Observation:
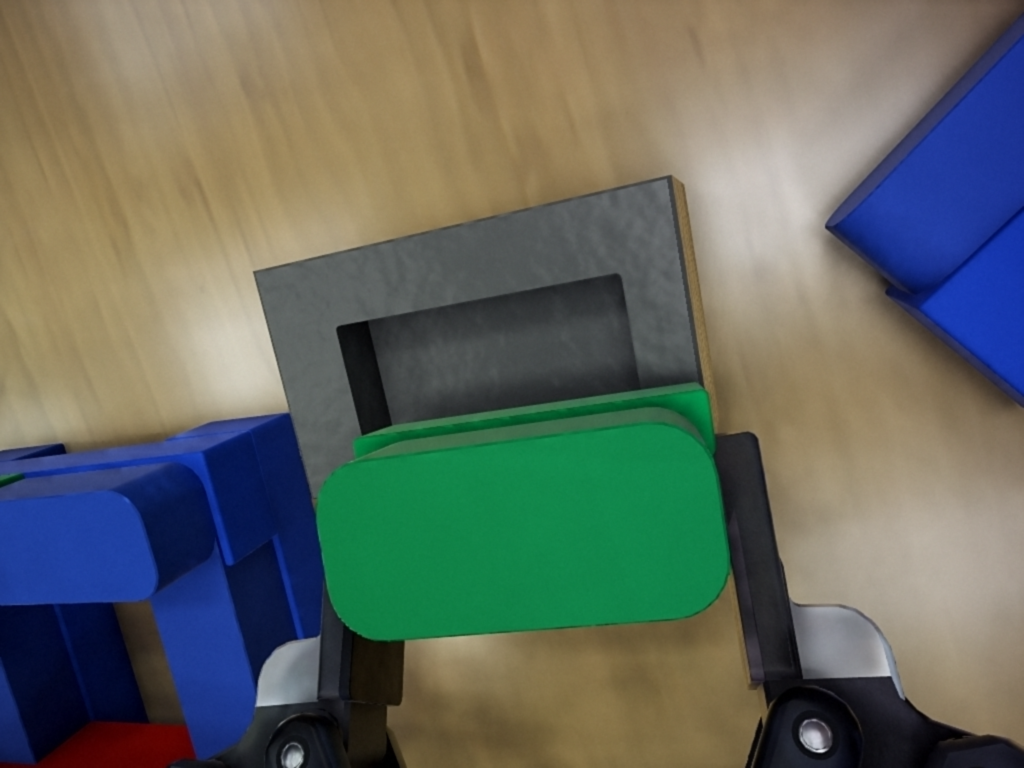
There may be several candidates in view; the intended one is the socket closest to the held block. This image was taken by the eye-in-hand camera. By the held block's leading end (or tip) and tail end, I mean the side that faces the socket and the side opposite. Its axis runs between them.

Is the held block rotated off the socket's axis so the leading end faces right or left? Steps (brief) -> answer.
Leading end at (549, 481)
30 mm back along its center line: (522, 520)
If it were straight, that would be at (503, 548)
The difference has a component of 18.0 px right
At about 6.1 px/mm, that's 18.0 / 6.1 = 3.0 mm
Its tail end leans asin(3.0 / 30) = 6° that way, so its leading end points left
Answer: Left

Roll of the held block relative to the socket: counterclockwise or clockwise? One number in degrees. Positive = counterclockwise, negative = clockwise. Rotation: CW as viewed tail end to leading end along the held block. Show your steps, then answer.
Across its leading end, its midline runs from (401, 499) to (711, 462)
Matched to the socket, that would run from (401, 500) to (711, 461)
So it's rolled about 0°
Answer: 0

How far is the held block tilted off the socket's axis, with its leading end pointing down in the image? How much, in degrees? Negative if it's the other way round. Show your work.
Leading end at (549, 481)
30 mm back along its center line: (522, 520)
If it were straight, that would be at (503, 548)
The difference has a component of 28.7 px up in the image
At about 5.83 px/mm, that's 28.7 / 5.83 = 4.9 mm
Its tail end leans asin(4.9 / 30) = 9° that way, so its leading end points down in the image
Answer: 9

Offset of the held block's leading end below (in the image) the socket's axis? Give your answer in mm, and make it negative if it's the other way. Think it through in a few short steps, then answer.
Leading end at (549, 481), socket at (483, 377)
Gap along the axis ≈ 8.3 mm
Pushed straight in, it lands at (559, 467)
Its miss has a component of 83.5 px down in the image
Scale that way ≈ 4.54 px/mm
Offset = 83.5 / 4.54 = 18.4 mm
Answer: 18.4

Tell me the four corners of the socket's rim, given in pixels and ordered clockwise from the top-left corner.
(335, 326), (620, 272), (648, 434), (369, 464)

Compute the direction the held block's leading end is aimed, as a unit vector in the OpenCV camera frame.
[0.20, -0.07, 0.98]

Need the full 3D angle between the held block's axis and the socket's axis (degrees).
11 degrees

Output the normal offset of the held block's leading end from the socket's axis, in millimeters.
24.9 mm
